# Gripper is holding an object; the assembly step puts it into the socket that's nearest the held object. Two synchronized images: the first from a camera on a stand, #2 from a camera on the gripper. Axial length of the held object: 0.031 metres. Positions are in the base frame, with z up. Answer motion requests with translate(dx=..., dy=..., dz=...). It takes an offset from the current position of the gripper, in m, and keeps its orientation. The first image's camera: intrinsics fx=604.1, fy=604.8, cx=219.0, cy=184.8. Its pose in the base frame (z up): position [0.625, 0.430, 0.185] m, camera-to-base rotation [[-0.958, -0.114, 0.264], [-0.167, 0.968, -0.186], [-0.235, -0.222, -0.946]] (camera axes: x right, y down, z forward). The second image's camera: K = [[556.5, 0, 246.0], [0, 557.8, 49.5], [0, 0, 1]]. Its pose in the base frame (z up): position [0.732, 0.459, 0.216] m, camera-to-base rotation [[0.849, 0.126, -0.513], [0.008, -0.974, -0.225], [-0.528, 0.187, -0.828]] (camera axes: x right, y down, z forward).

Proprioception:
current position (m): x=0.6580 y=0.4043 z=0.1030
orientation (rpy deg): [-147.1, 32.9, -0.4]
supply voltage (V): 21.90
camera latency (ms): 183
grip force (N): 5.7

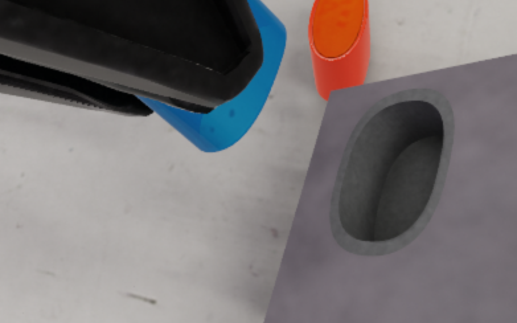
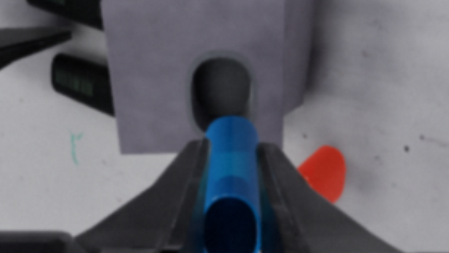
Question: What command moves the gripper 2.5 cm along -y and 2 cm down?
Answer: translate(dx=0.0000, dy=-0.0250, dz=-0.0200)

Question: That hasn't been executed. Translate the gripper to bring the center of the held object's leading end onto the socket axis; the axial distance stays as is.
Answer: translate(dx=-0.0038, dy=-0.0054, dz=0.0010)
